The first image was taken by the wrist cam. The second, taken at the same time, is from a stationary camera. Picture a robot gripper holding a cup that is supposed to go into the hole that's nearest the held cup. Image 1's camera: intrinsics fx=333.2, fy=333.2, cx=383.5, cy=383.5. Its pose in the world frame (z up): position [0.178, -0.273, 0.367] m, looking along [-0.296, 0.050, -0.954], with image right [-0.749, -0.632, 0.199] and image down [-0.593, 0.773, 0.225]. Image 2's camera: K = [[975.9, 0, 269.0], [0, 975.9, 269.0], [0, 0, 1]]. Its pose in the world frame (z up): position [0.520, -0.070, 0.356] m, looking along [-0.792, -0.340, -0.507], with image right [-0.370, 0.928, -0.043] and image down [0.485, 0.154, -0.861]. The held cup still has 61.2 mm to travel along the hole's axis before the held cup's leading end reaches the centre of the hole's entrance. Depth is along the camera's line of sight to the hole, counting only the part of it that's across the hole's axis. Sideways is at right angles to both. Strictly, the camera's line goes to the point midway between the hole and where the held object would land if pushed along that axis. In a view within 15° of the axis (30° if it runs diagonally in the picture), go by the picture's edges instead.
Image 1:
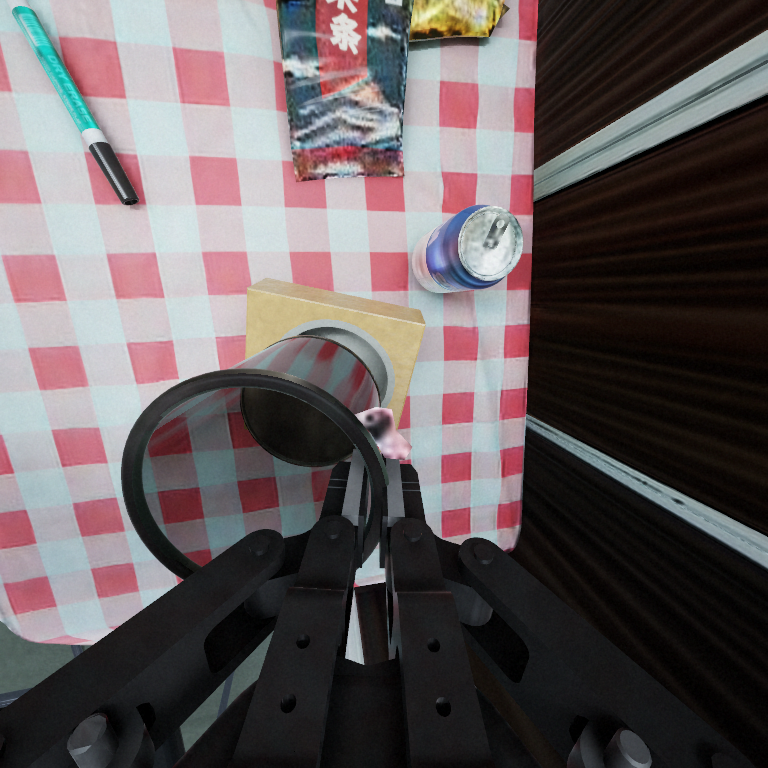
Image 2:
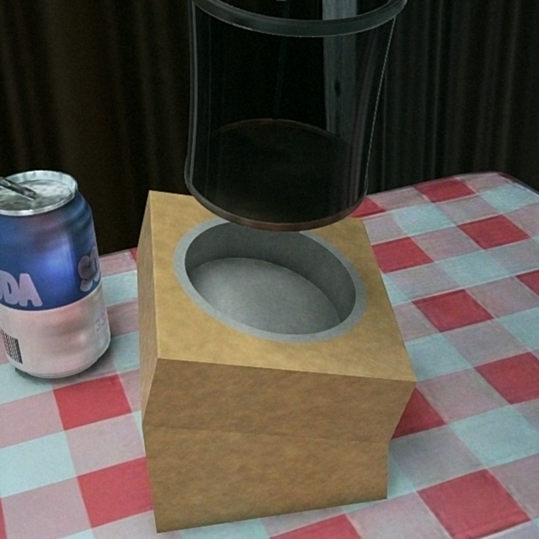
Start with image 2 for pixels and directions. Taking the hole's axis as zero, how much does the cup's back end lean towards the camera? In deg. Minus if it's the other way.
5
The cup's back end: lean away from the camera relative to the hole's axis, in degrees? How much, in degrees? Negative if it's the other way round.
-5
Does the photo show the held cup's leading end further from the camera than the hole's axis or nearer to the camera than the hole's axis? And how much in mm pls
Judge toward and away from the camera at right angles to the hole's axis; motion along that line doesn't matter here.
nearer, 9.2 mm
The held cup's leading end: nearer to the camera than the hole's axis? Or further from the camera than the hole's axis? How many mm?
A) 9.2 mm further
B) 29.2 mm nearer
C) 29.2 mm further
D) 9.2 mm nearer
D
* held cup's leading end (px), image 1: [311, 403]
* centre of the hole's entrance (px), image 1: [331, 381]
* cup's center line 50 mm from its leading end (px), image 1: [289, 439]
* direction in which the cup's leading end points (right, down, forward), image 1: [0.00, -0.28, 0.96]
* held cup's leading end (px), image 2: [276, 175]
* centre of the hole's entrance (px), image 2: [271, 274]
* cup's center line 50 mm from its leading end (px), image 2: [285, 78]
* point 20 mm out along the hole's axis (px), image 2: [281, 242]
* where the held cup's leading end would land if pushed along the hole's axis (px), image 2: [246, 277]
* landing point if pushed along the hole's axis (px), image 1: [327, 364]
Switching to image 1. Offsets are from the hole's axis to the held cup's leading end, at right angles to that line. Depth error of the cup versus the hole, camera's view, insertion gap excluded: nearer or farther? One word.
nearer
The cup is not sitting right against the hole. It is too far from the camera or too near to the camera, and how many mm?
Too near to the camera, by 12.6 mm.
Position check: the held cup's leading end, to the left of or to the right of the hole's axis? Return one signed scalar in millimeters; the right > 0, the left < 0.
-7.7
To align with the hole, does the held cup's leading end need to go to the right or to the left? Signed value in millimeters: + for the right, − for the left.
7.7
